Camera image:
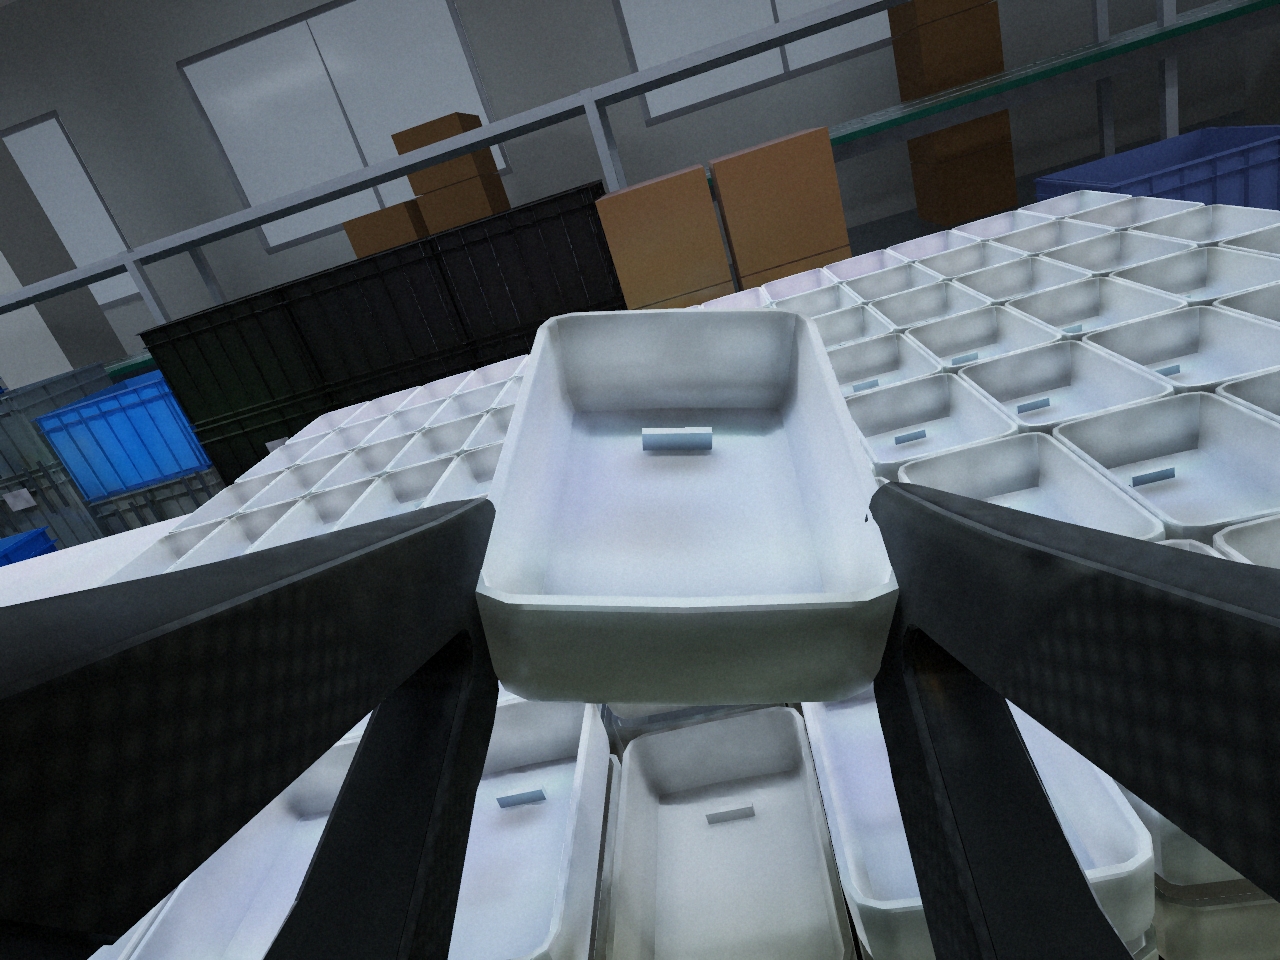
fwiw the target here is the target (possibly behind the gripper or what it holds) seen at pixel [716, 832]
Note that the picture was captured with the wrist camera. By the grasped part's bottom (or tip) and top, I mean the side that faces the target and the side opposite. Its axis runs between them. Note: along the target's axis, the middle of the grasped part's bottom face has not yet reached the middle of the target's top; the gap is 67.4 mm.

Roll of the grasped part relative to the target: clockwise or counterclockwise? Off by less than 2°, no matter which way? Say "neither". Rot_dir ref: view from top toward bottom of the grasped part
neither
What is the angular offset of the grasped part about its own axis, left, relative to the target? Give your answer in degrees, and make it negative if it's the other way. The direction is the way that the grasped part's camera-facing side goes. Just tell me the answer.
1.1
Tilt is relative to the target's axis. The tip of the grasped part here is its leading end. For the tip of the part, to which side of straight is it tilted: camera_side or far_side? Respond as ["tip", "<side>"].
["tip", "far_side"]
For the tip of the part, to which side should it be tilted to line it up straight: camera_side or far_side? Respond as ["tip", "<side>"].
["tip", "camera_side"]
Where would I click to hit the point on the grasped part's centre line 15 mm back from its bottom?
[679, 435]
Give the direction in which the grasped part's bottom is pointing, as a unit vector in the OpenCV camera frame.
[0.03, 0.80, 0.60]
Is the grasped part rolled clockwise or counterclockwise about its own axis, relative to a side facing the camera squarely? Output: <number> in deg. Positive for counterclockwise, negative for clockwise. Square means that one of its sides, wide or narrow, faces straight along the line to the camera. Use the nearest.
1.0
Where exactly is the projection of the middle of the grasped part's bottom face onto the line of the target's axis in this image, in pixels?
[600, 509]
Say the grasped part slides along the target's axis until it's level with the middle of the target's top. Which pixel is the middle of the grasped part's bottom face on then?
[792, 887]
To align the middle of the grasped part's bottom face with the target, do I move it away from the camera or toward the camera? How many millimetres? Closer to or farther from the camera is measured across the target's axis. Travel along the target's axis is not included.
Away, 15.5 mm
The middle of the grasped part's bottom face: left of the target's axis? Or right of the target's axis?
Right
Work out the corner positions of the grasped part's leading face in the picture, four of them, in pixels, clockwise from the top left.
[568, 420], [785, 417], [859, 715], [513, 715]
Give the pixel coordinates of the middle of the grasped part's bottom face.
[679, 533]
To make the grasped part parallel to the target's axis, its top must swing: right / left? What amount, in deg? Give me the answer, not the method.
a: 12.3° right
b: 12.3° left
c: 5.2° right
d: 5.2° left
b
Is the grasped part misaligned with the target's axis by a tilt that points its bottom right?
No
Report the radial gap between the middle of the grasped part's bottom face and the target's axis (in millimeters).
18.0 mm
